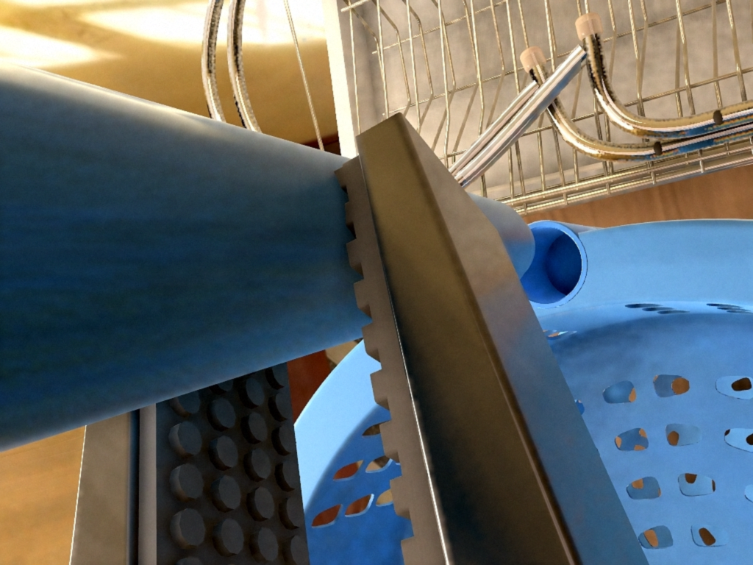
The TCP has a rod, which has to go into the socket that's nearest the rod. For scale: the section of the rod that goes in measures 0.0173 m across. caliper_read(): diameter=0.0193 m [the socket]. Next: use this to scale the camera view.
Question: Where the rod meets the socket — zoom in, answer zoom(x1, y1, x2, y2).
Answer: zoom(460, 150, 660, 350)
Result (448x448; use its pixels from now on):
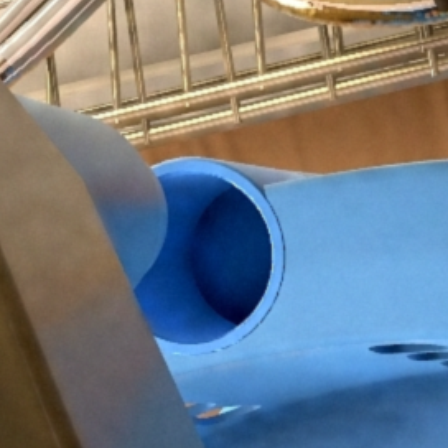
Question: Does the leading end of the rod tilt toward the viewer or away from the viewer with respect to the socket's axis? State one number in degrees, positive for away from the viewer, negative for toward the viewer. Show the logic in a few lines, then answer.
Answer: If it were straight, the rod would be seen about 24° from end-on
It's seen about 11° from end-on
Its back end leans 24 - 11 = 13° toward the viewer, so its leading end points away from the viewer
=> 13
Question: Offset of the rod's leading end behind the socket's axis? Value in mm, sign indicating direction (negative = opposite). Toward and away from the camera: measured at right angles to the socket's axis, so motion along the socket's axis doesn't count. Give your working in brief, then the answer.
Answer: Leading end at (88, 218), socket at (187, 257)
Gap along the axis ≈ 16.7 mm
Pushed straight in, it lands at (147, 219)
Its miss has a component of 40.5 px away from the viewer
Scale that way ≈ 8.27 px/mm
Offset = 40.5 / 8.27 = 4.9 mm
=> 4.9
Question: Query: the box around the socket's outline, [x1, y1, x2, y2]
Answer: [108, 172, 271, 342]
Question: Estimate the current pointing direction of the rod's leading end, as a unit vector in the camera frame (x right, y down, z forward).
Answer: [0.36, -0.05, 0.93]
